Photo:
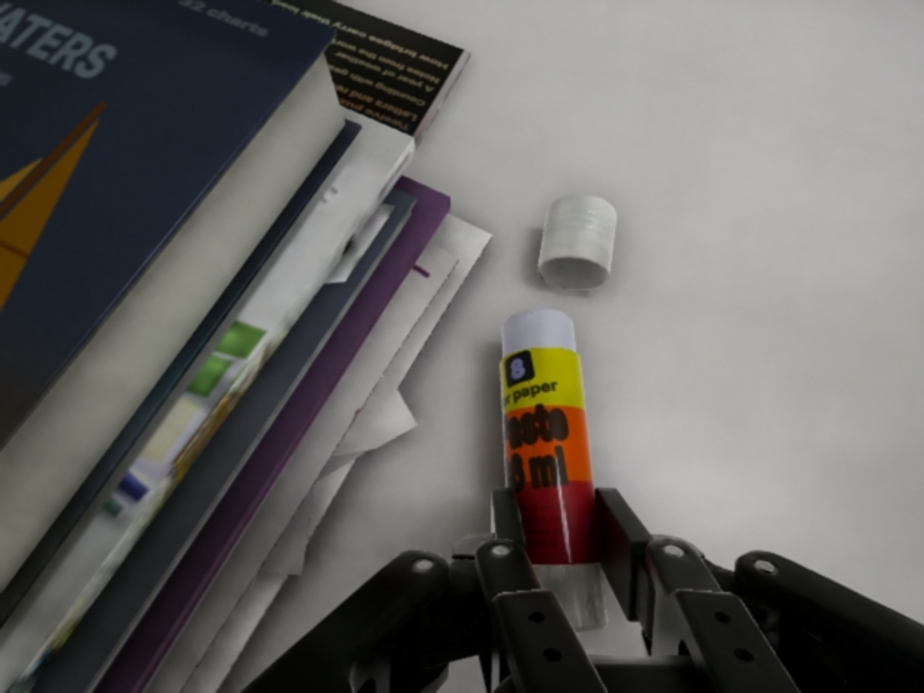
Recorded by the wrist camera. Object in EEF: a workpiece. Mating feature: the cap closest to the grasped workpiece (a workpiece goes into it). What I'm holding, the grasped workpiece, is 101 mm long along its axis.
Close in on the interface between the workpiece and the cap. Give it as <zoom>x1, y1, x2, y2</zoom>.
<zoom>250, 150, 780, 680</zoom>
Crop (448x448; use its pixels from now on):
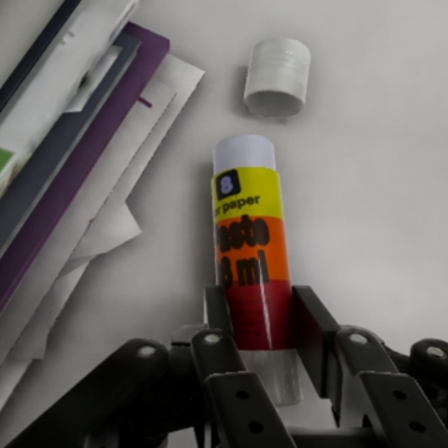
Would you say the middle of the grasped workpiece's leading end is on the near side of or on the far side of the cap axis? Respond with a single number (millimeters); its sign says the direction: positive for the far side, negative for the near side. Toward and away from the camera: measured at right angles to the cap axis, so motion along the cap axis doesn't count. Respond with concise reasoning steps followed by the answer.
Leading end at [242, 144], cap at [273, 105]
Gap along the axis ≈ 26.5 mm
Pushed straight in, it lands at [250, 93]
Its miss has a component of 9.1 px to the near side
Scale that way ≈ 1.02 px/mm
Offset = 9.1 / 1.02 = 8.9 mm
Answer: -8.9
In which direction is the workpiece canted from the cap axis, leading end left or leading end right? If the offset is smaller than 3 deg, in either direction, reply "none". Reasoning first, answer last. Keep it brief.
Leading end at [242, 144]
50 mm back along its center line: [251, 257]
If it were straight, that would be at [224, 255]
The difference has a component of 26.8 px right
At about 2.48 px/mm, that's 26.8 / 2.48 = 10.8 mm
Its back end leans asin(10.8 / 50) = 12° that way, so its leading end points left
Answer: left
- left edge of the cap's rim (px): [245, 101]
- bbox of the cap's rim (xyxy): [245, 90, 301, 117]
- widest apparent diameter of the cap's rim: 57 px
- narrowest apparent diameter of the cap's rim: 27 px
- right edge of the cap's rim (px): [301, 108]
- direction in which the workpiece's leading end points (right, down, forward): [-0.02, -0.93, 0.36]
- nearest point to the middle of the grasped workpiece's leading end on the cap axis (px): [265, 155]
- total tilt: 13 deg
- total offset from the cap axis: 14.3 mm
